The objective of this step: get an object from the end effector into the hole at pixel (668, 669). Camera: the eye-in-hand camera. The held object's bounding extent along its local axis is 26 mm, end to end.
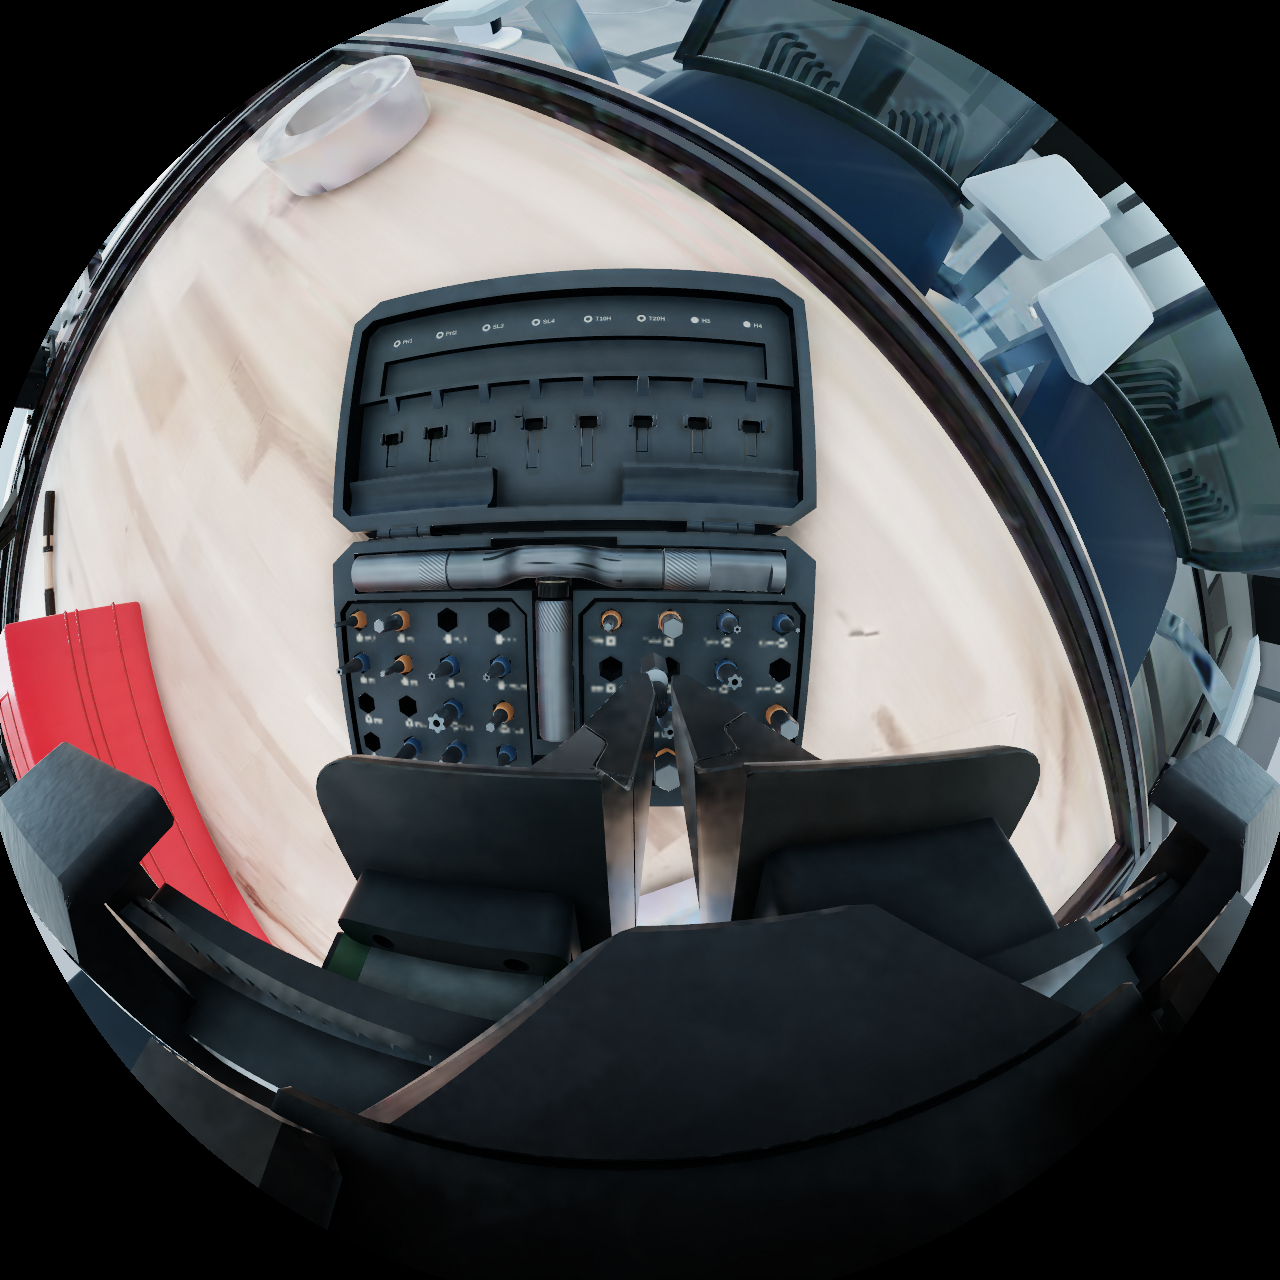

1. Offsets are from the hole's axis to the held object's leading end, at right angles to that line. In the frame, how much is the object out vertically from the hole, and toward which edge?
6.6 mm, toward the top edge
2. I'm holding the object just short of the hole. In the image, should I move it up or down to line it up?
down
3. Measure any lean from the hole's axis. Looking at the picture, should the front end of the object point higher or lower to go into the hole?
lower
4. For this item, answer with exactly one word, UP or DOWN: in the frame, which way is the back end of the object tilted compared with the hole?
DOWN
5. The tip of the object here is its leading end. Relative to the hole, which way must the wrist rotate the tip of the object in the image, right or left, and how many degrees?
Right, 2 degrees
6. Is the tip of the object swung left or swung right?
It's swung left.
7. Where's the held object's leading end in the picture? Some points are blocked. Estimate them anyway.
(652,664)
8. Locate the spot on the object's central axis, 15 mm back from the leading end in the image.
(656,690)
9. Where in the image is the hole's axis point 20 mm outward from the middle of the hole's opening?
(673,686)
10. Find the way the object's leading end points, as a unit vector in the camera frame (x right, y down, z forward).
[-0.03, -0.36, 0.93]
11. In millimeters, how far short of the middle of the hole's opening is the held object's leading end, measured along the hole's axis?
Unclear from nearly end-on: about 15 to 31 mm. A side view would help.
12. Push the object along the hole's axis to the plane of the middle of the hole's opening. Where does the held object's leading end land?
(650,648)
